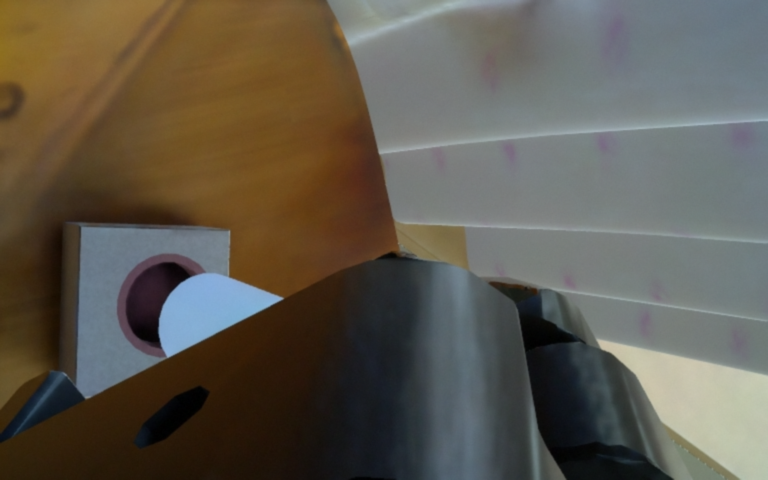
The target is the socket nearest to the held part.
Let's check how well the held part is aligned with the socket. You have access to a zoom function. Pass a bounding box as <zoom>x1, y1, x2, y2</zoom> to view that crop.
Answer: <zoom>30, 220, 280, 470</zoom>
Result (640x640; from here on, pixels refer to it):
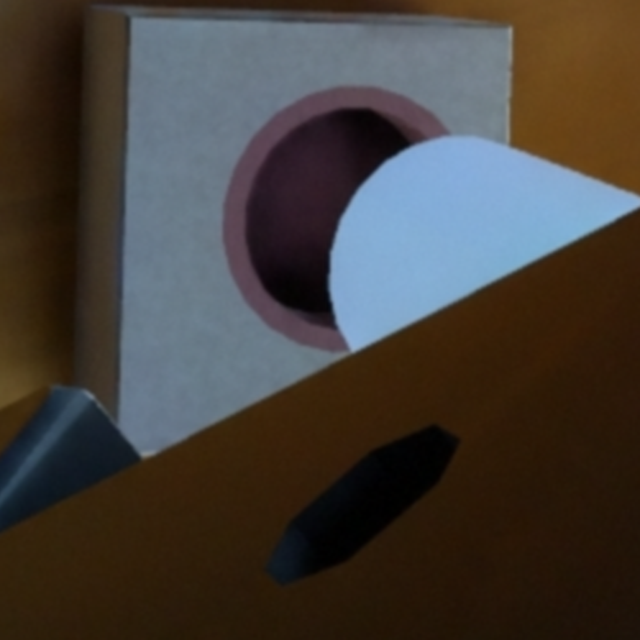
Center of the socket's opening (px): (352, 219)
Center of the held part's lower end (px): (450, 265)
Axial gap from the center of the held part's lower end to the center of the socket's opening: 55 mm
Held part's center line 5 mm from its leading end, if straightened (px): (466, 272)
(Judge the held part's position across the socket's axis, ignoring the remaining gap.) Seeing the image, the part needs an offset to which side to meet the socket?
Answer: The right
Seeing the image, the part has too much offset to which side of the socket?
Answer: The left
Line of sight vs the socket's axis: 15 deg
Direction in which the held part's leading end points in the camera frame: [-0.47, -0.08, 0.88]
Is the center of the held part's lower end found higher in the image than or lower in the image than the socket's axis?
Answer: Higher
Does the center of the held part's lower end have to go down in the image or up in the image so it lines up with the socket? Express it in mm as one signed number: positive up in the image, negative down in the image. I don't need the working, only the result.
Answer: -2
